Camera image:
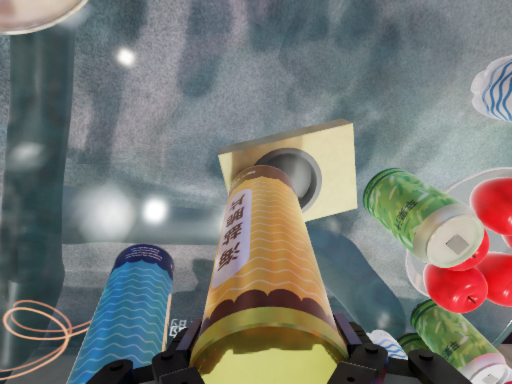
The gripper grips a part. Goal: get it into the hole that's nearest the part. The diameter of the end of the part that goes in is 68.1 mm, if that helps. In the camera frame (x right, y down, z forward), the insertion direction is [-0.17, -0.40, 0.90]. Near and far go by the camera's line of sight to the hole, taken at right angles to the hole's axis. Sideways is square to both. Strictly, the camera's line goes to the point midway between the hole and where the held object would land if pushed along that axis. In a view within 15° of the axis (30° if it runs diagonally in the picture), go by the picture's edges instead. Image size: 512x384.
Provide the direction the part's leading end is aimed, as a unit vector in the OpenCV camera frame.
[0.00, -0.39, 0.92]
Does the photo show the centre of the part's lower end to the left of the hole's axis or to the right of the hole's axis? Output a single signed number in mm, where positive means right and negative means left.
-26
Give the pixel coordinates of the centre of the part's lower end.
(262, 196)
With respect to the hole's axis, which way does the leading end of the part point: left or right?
right
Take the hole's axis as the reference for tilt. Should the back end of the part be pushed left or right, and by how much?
Right, 8°
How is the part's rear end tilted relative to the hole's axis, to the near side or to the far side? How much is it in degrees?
near side, 6°
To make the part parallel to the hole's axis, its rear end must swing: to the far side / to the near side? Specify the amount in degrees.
far side, 6°
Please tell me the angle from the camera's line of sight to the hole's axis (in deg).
27°
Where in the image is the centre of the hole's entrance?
(284, 185)
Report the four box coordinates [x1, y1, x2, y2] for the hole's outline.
[252, 153, 316, 215]
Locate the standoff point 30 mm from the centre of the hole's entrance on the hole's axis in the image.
(292, 197)
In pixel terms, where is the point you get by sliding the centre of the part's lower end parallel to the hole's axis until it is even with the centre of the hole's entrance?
(260, 192)
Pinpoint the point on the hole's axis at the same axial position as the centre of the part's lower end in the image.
(287, 189)
